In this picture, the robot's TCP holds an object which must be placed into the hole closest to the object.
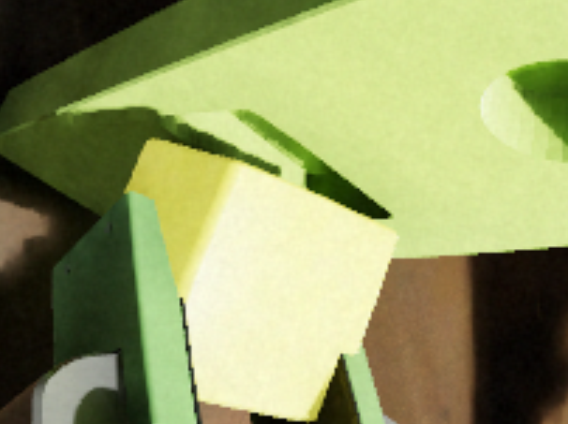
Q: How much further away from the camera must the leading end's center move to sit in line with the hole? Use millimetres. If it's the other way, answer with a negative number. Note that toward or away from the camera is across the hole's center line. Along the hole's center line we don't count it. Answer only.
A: 6.6
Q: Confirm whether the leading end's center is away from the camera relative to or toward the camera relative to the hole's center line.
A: Toward
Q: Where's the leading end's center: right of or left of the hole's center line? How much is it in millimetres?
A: 0.9 mm right
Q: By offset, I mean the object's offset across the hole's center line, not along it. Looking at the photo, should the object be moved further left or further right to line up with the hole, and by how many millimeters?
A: Further left, 0.9 mm
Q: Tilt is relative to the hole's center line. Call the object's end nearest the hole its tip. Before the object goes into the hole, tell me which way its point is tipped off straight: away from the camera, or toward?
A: Toward
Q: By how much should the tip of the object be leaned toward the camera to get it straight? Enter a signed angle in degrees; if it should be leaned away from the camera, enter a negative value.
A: -17°
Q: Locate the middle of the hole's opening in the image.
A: [275, 170]
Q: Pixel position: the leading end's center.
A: [277, 184]
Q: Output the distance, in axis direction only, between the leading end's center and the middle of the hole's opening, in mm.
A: 5.2
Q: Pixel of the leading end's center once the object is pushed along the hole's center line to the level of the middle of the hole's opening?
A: [286, 155]
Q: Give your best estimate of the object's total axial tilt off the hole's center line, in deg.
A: 17
